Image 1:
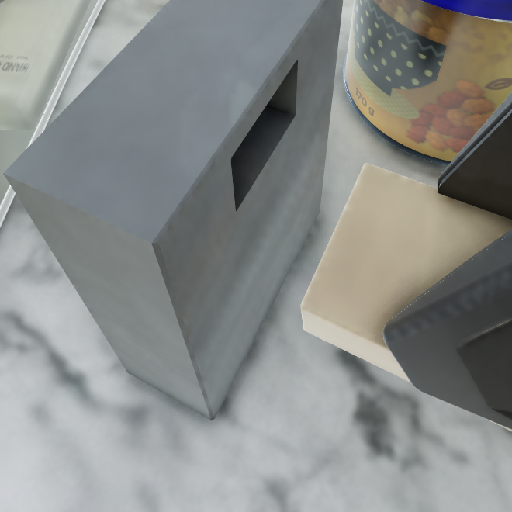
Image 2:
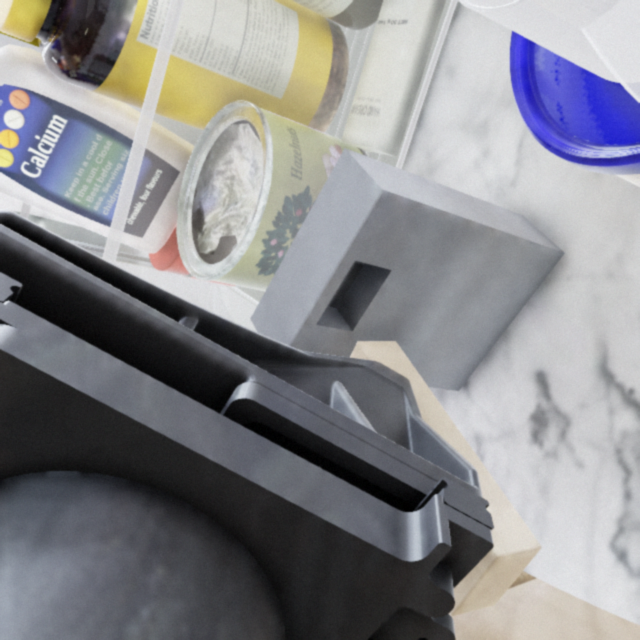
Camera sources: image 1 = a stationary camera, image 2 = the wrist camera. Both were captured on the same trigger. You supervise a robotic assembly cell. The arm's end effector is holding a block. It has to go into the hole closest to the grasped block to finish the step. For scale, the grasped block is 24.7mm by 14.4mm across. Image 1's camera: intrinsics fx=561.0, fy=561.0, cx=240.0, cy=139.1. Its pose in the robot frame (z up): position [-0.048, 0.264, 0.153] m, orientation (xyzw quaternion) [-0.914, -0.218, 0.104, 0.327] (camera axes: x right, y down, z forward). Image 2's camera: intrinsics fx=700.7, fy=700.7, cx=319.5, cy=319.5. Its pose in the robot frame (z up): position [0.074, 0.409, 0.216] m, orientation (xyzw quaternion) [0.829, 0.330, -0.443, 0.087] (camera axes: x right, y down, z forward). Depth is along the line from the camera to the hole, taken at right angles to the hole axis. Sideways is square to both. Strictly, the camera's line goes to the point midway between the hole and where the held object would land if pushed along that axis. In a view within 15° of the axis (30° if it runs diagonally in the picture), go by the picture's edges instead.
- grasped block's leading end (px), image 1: [333, 246]
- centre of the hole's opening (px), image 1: [267, 134]
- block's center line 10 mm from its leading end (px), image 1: [395, 273]
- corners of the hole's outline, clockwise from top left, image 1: [298, 58], [295, 115], [235, 212], [230, 158]
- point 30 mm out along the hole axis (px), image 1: [435, 195]
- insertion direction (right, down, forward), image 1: [-0.88, -0.33, 0.33]
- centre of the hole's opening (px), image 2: [353, 297]
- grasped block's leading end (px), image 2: [362, 370]
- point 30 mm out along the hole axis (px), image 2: [397, 360]
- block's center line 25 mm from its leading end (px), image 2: [399, 429]
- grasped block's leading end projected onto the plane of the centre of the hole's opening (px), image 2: [338, 333]
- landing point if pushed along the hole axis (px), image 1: [229, 203]

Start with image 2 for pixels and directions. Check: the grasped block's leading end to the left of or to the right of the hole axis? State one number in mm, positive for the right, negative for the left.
-10.6

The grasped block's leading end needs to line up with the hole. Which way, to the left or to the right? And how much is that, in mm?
10.6 mm right

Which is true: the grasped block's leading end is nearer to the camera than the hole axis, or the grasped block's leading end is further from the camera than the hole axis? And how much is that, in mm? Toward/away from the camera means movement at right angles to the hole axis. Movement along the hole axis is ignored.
10.1 mm further

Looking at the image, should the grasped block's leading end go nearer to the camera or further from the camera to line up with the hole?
nearer

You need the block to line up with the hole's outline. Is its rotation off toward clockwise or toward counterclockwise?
It's off toward counterclockwise.

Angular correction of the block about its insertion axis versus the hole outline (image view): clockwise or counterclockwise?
clockwise

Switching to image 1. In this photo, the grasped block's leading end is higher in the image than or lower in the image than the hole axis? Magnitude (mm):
13.4 mm lower

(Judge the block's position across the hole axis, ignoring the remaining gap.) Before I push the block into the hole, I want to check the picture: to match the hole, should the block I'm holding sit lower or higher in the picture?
higher
